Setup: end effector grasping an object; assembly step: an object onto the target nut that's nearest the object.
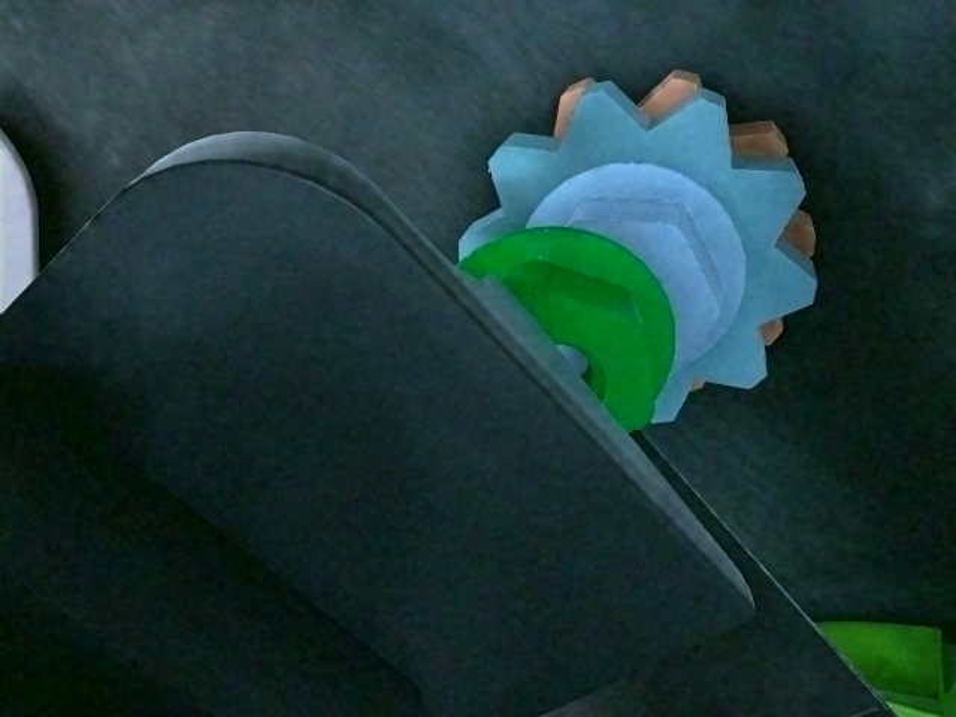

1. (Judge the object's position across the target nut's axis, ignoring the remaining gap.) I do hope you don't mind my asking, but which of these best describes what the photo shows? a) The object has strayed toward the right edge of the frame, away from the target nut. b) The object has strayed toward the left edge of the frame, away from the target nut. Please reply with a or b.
b
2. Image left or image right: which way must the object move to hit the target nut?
Image right
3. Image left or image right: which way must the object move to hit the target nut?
Image right
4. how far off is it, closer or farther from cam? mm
farther, 6.0 mm
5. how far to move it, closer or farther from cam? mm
closer, 6.0 mm
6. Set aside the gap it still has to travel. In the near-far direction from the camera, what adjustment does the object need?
Move it nearer the camera.
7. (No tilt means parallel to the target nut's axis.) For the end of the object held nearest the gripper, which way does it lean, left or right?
right
